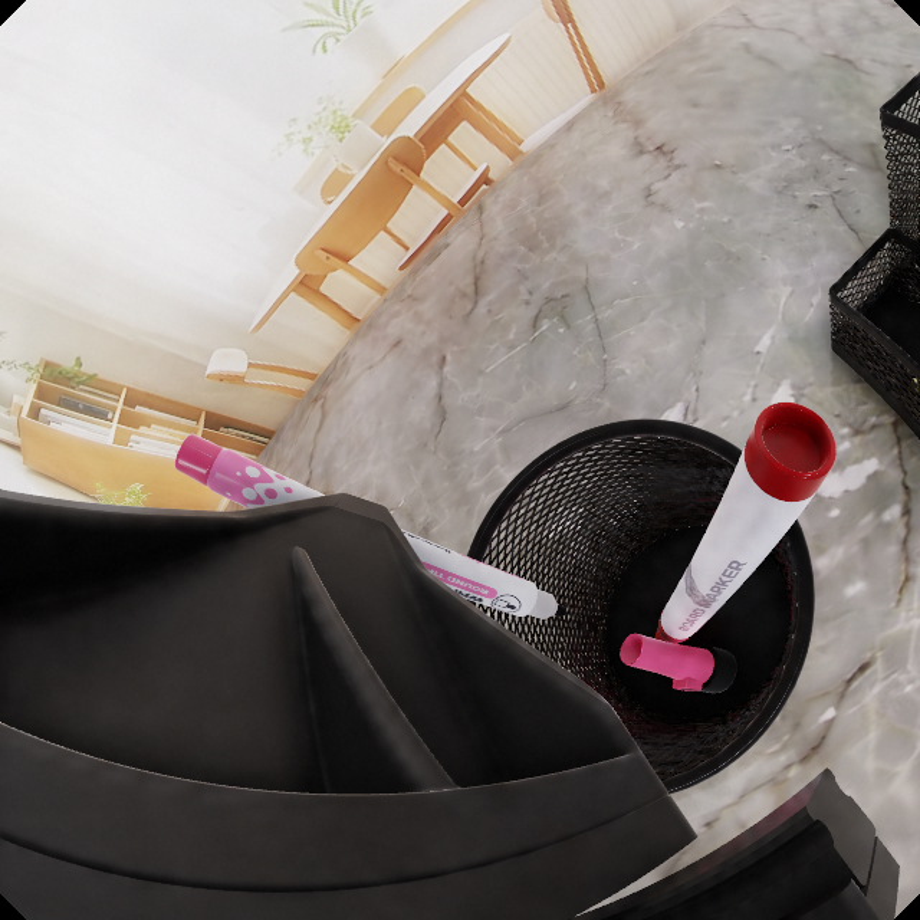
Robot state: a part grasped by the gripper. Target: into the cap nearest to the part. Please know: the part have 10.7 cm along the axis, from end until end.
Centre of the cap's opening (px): (631, 649)
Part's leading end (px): (566, 613)
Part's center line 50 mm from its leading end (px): (408, 555)
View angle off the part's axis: 50.2°
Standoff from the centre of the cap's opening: 28.0 mm
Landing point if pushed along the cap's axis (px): (636, 635)
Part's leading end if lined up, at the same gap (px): (560, 628)
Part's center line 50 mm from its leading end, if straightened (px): (402, 551)
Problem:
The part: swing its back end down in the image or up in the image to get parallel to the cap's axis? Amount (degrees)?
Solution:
Up, 0.3°
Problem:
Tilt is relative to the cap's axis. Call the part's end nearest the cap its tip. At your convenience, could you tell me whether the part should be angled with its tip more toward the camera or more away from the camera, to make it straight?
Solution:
Toward
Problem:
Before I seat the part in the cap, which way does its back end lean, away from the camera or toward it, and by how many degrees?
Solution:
Toward the camera, by 8.0 degrees.
